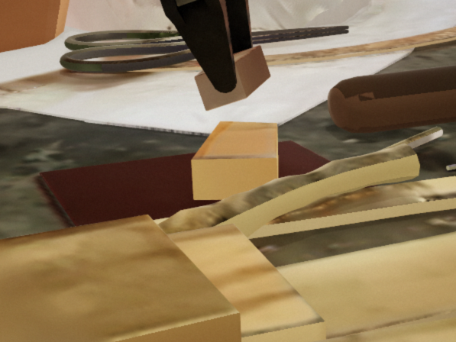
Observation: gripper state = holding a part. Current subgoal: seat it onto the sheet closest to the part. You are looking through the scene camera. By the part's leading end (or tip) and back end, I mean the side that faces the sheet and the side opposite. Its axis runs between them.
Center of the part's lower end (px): (240, 93)
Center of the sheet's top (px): (206, 184)
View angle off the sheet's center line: 70°
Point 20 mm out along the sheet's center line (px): (204, 136)
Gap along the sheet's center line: 37.6 mm
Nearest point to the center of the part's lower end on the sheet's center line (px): (202, 93)
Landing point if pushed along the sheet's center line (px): (243, 184)
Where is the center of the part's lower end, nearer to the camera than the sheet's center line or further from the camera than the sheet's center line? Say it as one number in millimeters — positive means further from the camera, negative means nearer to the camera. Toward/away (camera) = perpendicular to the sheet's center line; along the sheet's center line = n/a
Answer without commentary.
-2.5
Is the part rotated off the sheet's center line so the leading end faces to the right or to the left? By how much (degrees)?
Right, 16°
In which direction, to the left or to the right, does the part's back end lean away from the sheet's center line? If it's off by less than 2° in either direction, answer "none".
Left
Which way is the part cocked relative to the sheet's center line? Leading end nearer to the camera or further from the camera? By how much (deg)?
Nearer, 7°
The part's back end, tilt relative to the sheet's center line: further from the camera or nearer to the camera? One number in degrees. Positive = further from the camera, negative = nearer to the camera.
7
